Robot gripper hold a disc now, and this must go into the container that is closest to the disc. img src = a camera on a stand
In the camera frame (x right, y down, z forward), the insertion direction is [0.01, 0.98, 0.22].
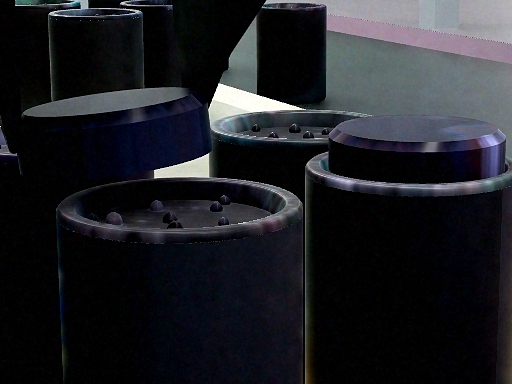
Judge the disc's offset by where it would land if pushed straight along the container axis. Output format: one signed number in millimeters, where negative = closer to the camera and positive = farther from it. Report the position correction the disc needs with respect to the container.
-16.1
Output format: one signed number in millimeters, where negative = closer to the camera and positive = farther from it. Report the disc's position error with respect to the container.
16.1
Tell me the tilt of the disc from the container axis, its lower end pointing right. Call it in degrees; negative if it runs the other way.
6
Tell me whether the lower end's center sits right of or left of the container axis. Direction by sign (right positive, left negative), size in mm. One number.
-18.3
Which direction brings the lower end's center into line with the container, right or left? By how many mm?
right, 18.3 mm
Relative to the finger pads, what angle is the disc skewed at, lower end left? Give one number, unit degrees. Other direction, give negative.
0
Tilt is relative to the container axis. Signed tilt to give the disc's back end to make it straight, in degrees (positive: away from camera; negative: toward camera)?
-2°
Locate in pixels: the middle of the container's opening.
[179, 202]
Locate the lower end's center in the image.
[117, 159]
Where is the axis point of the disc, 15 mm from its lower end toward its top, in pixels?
[110, 110]
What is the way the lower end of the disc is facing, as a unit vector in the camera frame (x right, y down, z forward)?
[0.12, 0.97, 0.19]
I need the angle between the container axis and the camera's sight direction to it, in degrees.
77°
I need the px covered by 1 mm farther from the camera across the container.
0.8
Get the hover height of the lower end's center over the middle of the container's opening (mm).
9.9 mm
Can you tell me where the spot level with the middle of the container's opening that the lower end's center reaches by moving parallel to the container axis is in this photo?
[118, 191]
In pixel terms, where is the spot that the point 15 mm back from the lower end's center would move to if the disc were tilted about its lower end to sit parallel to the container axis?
[115, 110]
